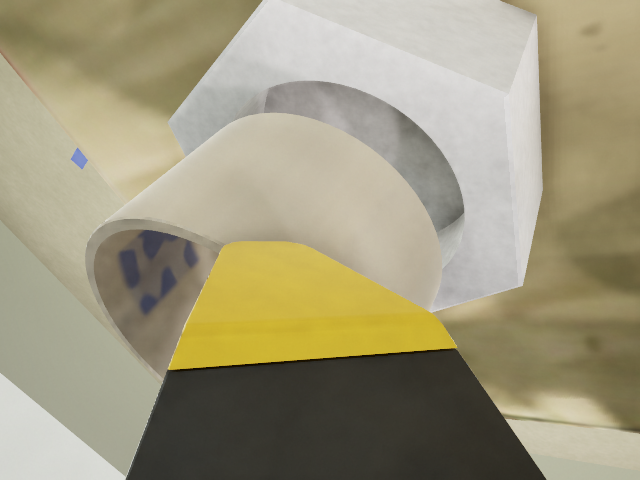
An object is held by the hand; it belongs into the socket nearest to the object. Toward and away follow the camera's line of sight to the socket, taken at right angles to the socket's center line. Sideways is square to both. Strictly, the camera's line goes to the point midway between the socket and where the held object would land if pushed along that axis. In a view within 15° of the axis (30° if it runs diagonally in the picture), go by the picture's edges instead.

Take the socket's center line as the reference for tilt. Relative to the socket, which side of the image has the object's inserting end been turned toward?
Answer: Right

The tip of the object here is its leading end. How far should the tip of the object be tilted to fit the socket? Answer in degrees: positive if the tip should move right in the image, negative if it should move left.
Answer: -4°
